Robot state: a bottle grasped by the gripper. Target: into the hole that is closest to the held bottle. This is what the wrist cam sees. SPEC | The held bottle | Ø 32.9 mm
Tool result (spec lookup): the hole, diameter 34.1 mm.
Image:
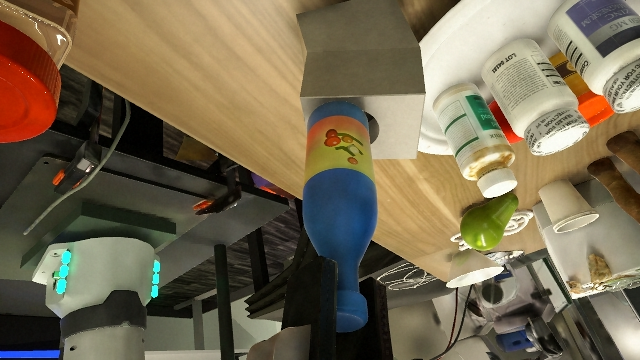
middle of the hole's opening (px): [349, 130]
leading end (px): [337, 125]
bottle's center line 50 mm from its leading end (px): [339, 193]
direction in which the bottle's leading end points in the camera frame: [0.02, -0.70, 0.71]
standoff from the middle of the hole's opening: 4.9 mm
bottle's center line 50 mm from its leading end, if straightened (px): [331, 204]
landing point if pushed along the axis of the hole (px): [338, 118]
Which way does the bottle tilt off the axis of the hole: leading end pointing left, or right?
left
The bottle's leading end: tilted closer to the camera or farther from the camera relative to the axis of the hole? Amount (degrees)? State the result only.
farther, 9 degrees
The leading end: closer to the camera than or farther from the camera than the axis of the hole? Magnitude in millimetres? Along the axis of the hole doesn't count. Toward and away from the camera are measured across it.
closer, 8.6 mm
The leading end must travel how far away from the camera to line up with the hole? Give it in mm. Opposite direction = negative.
8.6
